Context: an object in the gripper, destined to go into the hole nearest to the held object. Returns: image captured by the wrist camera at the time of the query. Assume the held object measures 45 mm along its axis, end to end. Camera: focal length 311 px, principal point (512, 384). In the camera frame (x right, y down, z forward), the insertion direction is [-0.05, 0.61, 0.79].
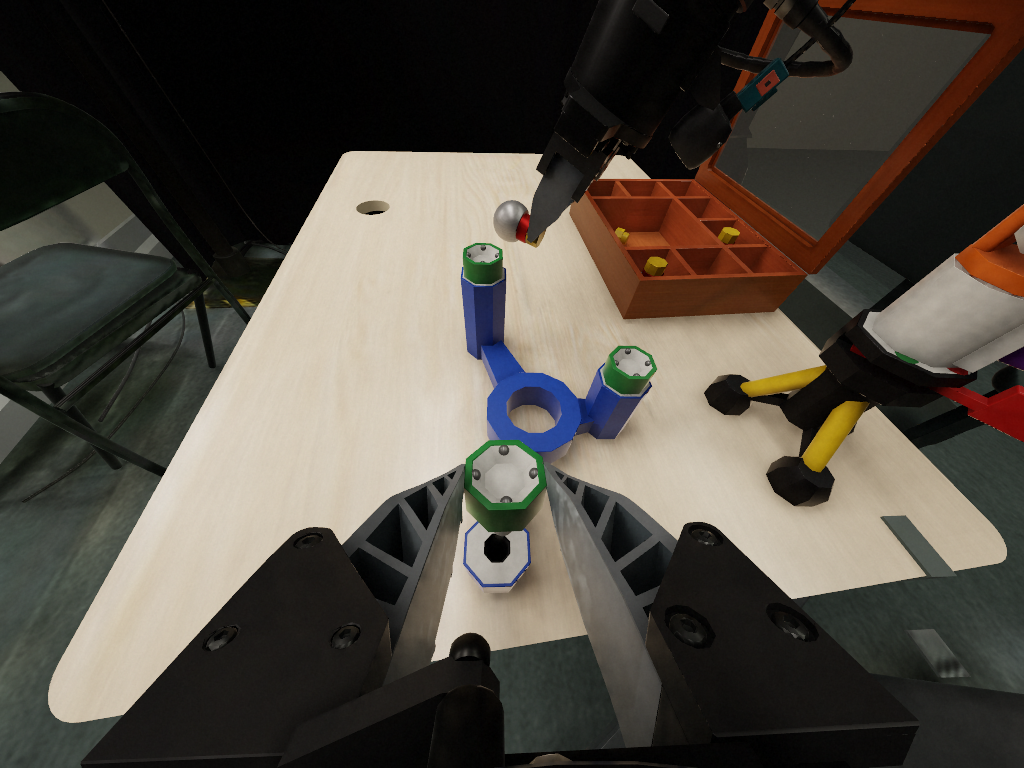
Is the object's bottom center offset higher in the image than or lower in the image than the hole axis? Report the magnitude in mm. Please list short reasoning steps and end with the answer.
Bottom at (502, 525), hole at (497, 547)
Gap along the axis ≈ 32.7 mm
Pushed straight in, it lands at (500, 540)
Its miss has a component of 7.4 px toward the top of the picture
Scale that way ≈ 2.02 px/mm
Offset = 7.4 / 2.02 = 3.7 mm
Answer: Higher, 3.7 mm
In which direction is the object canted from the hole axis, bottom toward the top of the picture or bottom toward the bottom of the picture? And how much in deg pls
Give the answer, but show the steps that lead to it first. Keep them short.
Bottom at (502, 525)
30 mm back along its center line: (504, 492)
If it were straight, that would be at (504, 507)
The difference has a component of 15.3 px toward the top of the picture
At about 2.56 px/mm, that's 15.3 / 2.56 = 6.0 mm
Its tail end leans asin(6.0 / 30) = 12° that way, so its bottom points toward the bottom of the picture
Answer: Down, 12 deg
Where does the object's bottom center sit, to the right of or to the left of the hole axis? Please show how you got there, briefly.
Bottom at (502, 525), hole at (497, 547)
Gap along the axis ≈ 32.7 mm
Pushed straight in, it lands at (500, 540)
Its miss has a component of 3.5 px to the right
Scale that way ≈ 1.82 px/mm
Offset = 3.5 / 1.82 = 1.9 mm
Answer: Right
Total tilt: 12 deg
